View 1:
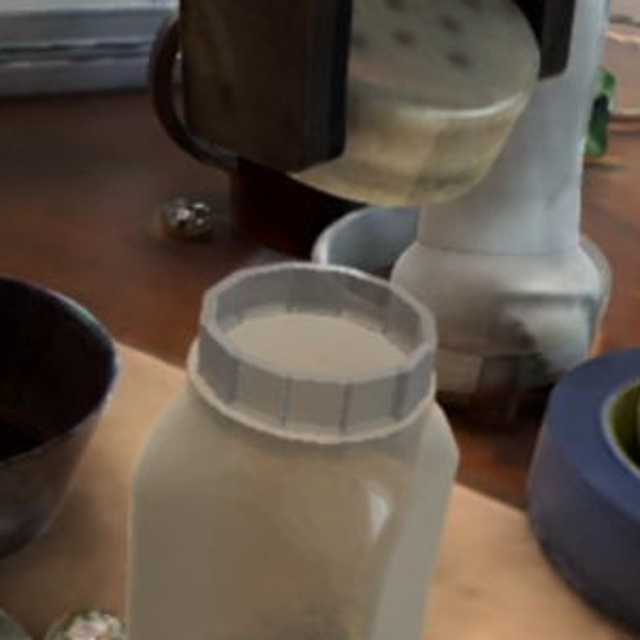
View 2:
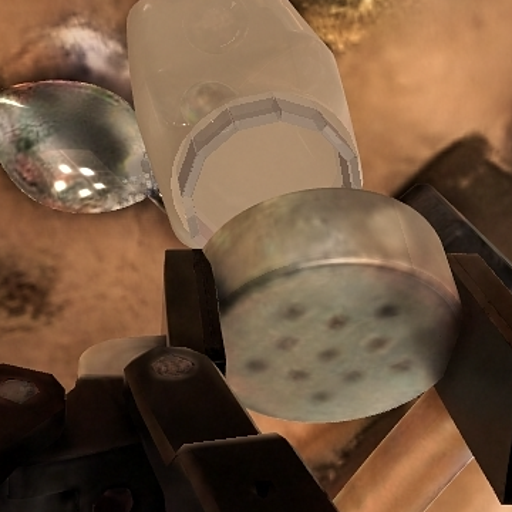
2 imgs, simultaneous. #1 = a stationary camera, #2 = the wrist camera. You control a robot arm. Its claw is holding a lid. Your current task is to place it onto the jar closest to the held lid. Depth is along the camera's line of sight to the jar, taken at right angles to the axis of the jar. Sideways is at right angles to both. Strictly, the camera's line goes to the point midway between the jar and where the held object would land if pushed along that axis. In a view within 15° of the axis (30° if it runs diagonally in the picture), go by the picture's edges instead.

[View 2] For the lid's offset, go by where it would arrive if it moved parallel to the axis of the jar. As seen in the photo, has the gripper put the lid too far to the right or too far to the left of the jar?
It has put it too far to the right.
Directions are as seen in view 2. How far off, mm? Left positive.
-1.8 mm
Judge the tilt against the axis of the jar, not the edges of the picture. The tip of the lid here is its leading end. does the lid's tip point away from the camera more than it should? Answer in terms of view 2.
no
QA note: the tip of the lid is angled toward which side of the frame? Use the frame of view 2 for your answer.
Right
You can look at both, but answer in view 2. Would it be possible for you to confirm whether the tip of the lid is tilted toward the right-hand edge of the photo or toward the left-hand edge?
It is tilted toward the right-hand edge.
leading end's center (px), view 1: (350, 106)
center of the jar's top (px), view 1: (318, 317)
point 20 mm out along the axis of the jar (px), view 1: (335, 191)
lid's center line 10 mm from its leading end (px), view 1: (376, 43)
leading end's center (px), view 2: (316, 273)
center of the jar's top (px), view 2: (273, 197)
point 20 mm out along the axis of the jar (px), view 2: (292, 245)
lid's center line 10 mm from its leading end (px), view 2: (325, 320)
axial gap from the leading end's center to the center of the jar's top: 31.6 mm
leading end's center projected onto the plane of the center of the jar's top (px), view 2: (281, 194)
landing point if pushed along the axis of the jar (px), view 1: (323, 312)
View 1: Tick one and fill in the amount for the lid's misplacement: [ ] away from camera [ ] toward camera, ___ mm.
Away from camera, 1.7 mm
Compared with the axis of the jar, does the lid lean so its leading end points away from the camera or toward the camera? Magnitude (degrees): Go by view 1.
14° away
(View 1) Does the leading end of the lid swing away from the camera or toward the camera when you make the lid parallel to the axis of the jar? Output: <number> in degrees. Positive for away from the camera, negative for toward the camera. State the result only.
-14
